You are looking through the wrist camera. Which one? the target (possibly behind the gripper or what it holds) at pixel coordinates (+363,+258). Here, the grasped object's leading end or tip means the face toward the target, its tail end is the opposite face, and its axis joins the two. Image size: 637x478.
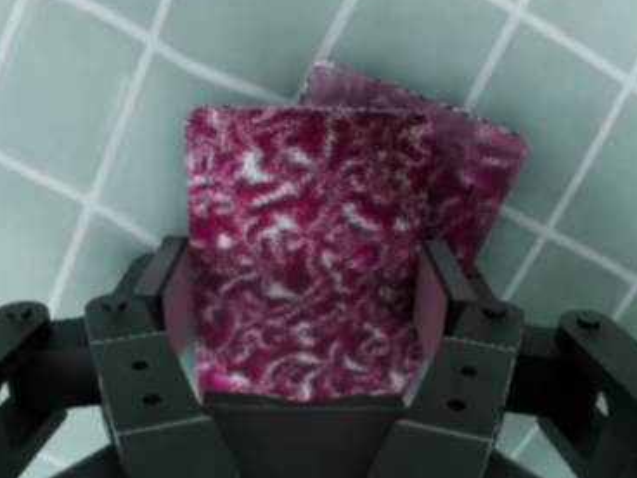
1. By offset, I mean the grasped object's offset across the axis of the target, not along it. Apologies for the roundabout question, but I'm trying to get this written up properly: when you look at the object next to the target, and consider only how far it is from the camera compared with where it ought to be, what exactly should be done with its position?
Move it closer to the camera

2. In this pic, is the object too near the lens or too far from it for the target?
Too far

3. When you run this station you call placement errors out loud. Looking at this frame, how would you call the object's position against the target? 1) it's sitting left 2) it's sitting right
1

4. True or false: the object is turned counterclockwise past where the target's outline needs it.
True

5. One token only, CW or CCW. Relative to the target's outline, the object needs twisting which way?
CW

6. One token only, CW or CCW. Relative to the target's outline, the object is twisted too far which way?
CCW
